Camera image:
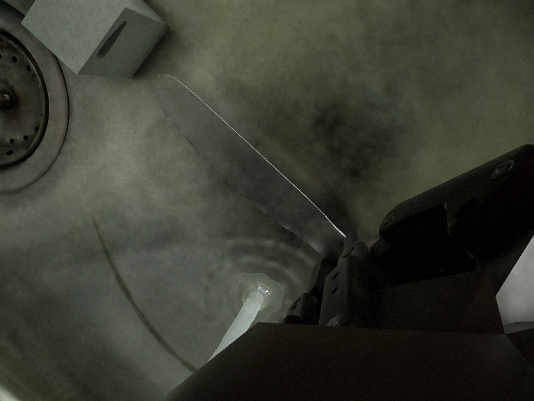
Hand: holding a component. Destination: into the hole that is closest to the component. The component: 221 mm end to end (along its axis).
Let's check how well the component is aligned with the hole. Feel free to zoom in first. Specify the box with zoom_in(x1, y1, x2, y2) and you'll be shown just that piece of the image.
zoom_in(20, 0, 240, 220)
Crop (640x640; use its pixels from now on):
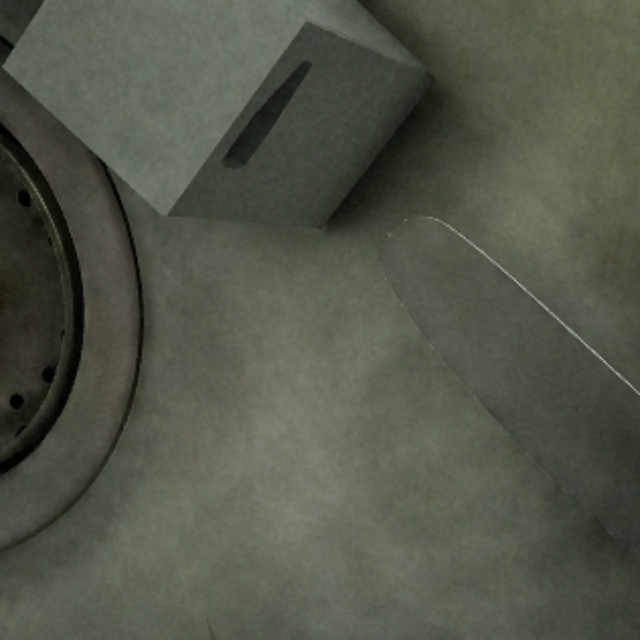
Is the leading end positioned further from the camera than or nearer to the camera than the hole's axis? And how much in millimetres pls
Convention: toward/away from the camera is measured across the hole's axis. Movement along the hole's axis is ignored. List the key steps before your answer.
Leading end at (388, 231), hole at (267, 115)
Gap along the axis ≈ 24.4 mm
Pushed straight in, it lands at (261, 111)
Its miss has a component of 7.5 px nearer to the camera
Scale that way ≈ 3.22 px/mm
Offset = 7.5 / 3.22 = 2.3 mm
So: nearer, 2.3 mm
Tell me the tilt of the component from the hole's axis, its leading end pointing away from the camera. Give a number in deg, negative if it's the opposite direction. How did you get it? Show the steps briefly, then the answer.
Leading end at (388, 231)
30 mm back along its center line: (541, 372)
If it were straight, that would be at (539, 374)
The difference has a component of 0.6 px nearer to the camera
At about 1.02 px/mm, that's 0.6 / 1.02 = 0.6 mm
Its back end leans asin(0.6 / 30) = 1° that way, so its leading end points further from the camera
So: +1
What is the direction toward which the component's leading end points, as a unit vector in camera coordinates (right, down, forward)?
[-0.74, -0.67, -0.06]
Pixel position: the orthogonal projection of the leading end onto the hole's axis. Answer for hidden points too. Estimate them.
(392, 233)
